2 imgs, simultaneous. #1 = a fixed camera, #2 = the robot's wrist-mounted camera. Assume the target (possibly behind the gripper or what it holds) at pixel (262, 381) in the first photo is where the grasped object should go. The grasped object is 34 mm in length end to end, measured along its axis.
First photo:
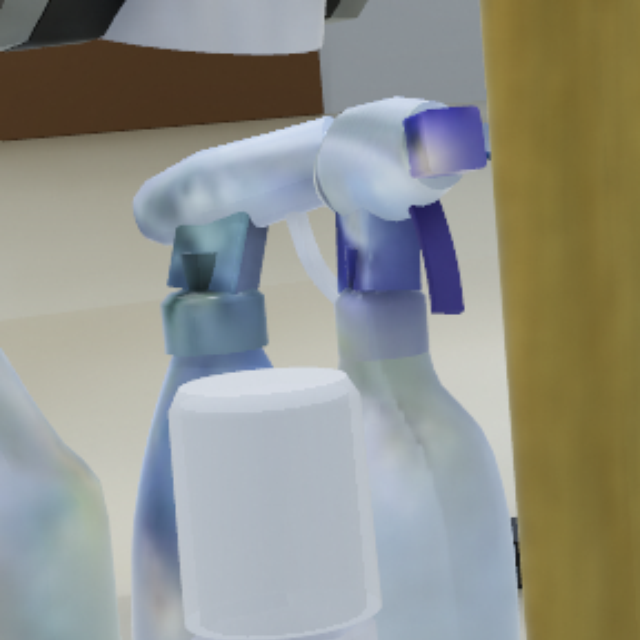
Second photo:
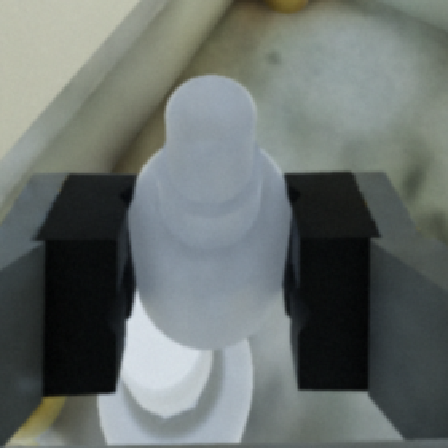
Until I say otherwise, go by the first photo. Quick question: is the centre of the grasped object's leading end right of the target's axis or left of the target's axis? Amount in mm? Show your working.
Lower end at [193, 32], target at [262, 381]
Gap along the axis ≈ 31.8 mm
Pushed straight on, it lands at [228, 400]
Its miss has a component of 36.3 px left
Scale that way ≈ 11.35 px/mm
Offset = 36.3 / 11.35 = 3.2 mm
Answer: left, 3.2 mm

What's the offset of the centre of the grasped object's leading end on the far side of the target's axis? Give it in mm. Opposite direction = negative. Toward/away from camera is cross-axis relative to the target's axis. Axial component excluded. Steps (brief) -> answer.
Lower end at [193, 32], target at [262, 381]
Gap along the axis ≈ 31.8 mm
Pushed straight on, it lands at [228, 400]
Its miss has a component of 15.9 px closer to the camera
Scale that way ≈ 1.73 px/mm
Offset = 15.9 / 1.73 = 9.2 mm
Answer: -9.2

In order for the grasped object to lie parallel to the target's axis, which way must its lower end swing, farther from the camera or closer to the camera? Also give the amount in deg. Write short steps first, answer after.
If it were straight, the grasped object would be seen about 90° from end-on
It's seen about 82° from end-on
Its tail end leans 90 - 82 = 8° closer to the camera, so its lower end points farther from the camera
Answer: closer, 8°

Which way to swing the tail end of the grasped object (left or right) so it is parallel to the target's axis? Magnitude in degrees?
left, 8°
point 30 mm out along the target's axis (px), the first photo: [232, 50]
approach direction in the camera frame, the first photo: [0.06, 0.98, 0.17]
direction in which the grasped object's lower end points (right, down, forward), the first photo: [-0.11, 0.96, 0.27]
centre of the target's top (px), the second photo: [161, 331]
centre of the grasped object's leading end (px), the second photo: [210, 257]
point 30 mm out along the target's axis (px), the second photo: [146, 288]
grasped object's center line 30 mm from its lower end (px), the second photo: [210, 128]
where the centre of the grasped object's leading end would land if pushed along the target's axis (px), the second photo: [212, 308]
